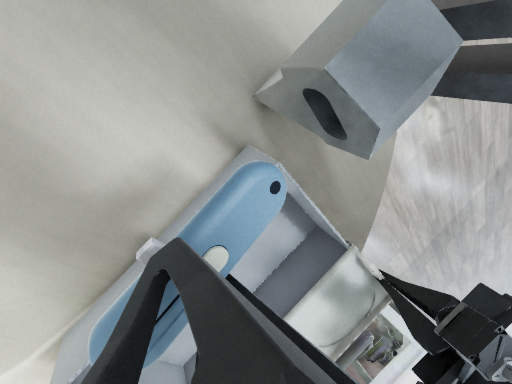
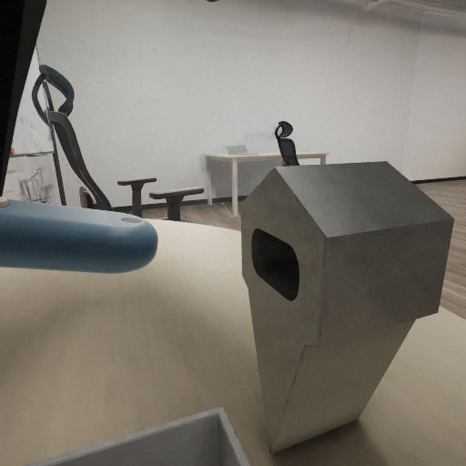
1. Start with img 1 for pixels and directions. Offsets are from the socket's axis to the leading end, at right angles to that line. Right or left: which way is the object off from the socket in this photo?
It's off to the right.

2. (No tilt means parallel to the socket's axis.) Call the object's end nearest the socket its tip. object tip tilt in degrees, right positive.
-2

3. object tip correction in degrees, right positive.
2

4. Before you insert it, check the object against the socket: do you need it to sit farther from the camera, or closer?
Farther

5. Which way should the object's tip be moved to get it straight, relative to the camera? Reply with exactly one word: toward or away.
toward
